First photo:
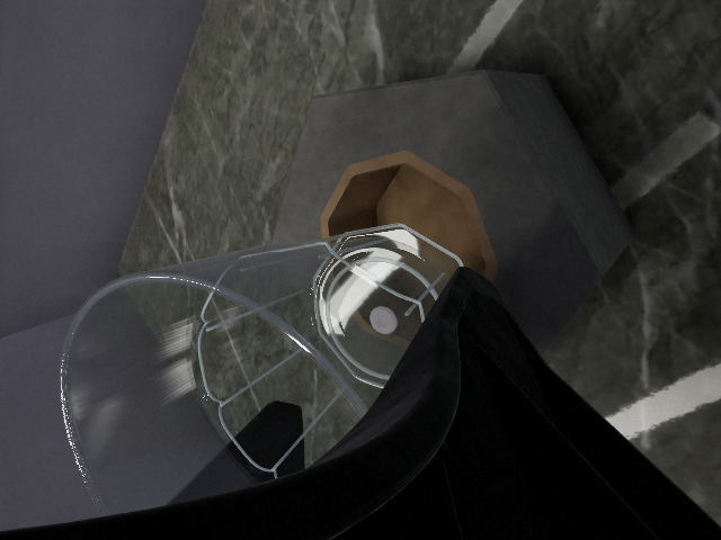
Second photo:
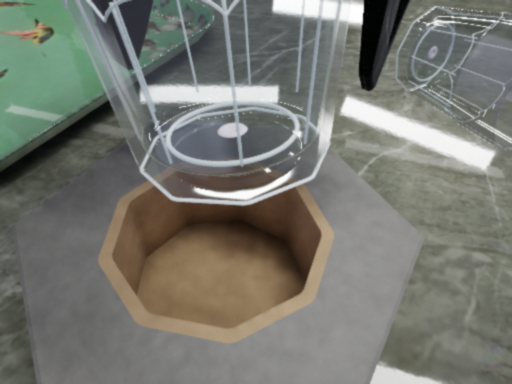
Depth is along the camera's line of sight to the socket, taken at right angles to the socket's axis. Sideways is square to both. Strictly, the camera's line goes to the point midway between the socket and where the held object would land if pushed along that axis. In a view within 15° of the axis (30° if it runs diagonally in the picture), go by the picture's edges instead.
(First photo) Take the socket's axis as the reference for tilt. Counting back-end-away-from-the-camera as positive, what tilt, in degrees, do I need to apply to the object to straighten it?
10 degrees
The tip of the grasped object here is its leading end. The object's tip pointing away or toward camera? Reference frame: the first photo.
away
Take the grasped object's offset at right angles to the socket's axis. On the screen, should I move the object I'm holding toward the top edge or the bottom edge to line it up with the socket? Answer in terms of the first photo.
top
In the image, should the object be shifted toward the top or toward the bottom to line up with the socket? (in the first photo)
Toward the top
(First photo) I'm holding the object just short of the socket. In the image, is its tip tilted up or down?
Up
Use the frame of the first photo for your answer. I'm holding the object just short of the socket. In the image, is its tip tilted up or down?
Up
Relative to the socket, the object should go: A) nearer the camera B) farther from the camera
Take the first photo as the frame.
B
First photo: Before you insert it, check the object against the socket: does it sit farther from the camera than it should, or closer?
Closer
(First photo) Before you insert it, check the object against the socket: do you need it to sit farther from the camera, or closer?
Farther
